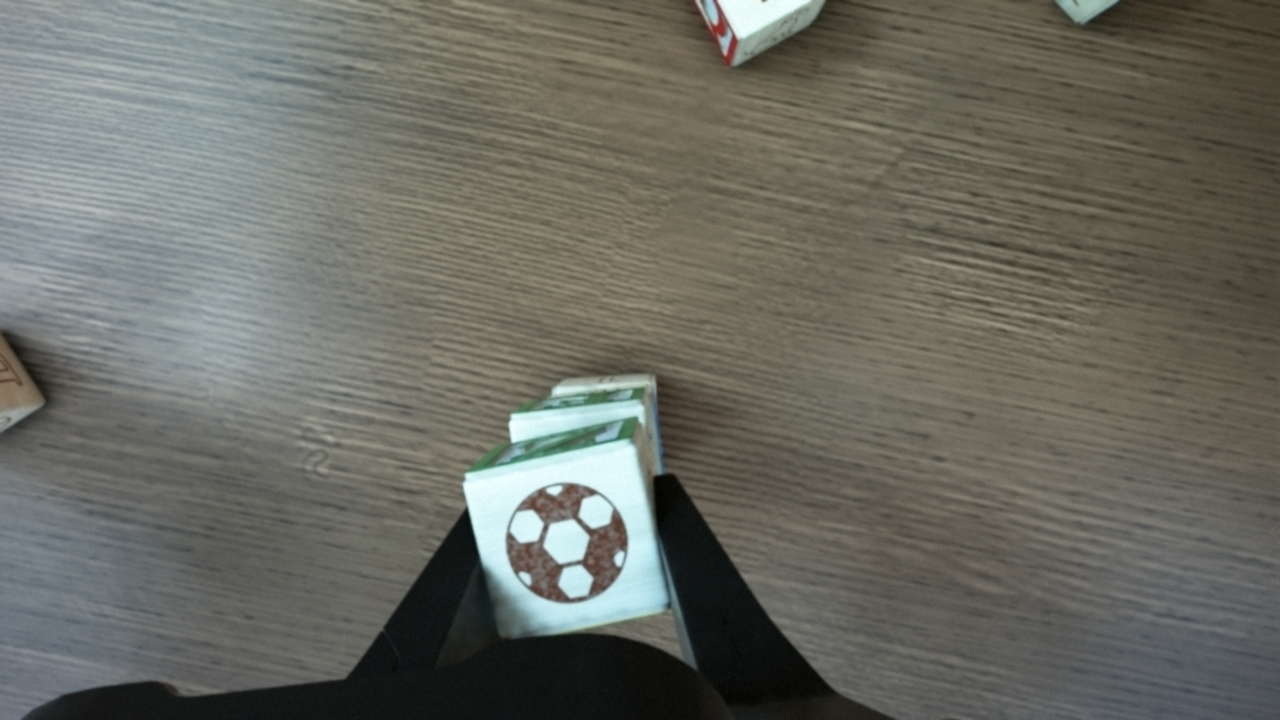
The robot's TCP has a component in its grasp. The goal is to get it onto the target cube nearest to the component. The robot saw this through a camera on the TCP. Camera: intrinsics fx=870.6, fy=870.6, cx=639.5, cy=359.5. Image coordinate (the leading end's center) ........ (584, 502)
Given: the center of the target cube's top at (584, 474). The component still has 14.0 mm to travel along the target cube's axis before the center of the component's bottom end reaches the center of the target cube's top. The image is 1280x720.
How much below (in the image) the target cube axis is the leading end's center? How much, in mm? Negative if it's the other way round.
+3
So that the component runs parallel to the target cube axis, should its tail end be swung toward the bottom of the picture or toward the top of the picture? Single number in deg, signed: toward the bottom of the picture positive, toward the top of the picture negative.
0
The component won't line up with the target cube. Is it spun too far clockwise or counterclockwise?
It's spun 6° too far counterclockwise.
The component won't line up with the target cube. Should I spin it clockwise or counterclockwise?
Spin it 6° clockwise.
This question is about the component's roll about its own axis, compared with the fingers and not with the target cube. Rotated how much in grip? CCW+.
+5°
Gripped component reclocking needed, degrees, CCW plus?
-5°
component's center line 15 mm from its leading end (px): (576, 521)
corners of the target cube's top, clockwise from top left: (506, 414), (644, 397), (661, 535), (524, 550)
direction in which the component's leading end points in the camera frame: [0.04, -0.06, 1.00]
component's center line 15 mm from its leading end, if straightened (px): (577, 520)
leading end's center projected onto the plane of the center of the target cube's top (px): (589, 487)
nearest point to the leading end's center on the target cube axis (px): (578, 488)
